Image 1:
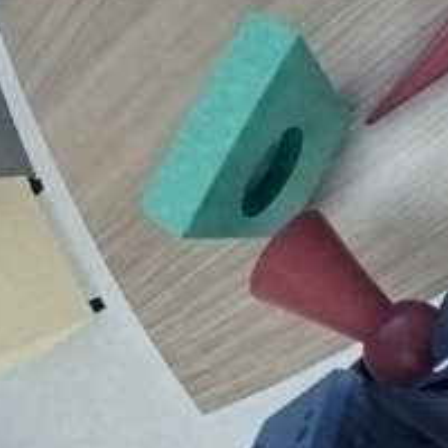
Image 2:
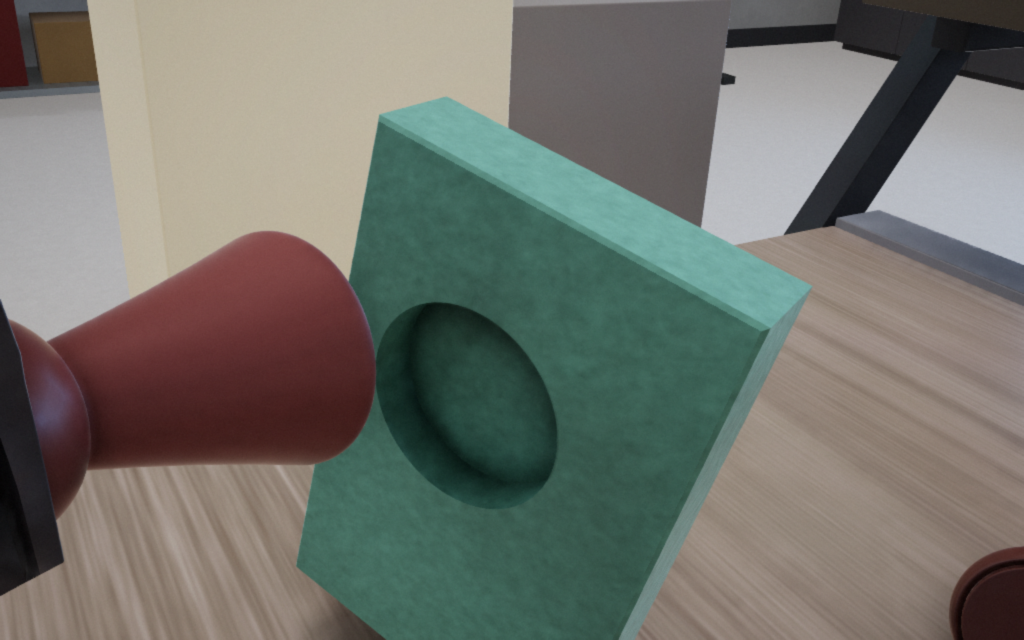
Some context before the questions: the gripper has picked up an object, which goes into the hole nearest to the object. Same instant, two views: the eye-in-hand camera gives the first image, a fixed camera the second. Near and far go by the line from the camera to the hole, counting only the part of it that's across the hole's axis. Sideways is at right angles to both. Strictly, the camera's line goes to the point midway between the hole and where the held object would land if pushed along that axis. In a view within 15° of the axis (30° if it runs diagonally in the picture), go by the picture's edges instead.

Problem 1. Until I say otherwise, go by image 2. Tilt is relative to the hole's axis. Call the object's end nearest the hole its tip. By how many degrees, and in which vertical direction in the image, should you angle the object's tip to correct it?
7° up
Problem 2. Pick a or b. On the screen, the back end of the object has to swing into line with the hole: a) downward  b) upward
a
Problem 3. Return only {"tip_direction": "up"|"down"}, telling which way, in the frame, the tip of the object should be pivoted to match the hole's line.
{"tip_direction": "up"}
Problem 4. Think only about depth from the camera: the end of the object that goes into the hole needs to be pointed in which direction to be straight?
Toward the camera
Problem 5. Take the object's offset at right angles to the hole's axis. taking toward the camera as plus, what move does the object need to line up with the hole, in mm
+4.5 mm
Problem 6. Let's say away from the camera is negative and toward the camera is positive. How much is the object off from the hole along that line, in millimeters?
-4.5 mm
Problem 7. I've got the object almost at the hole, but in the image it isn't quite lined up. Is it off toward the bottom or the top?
top
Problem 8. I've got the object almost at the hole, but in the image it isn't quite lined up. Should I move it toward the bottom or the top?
bottom
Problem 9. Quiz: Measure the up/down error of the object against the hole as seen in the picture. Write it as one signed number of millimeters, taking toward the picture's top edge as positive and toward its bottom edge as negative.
+23.7 mm
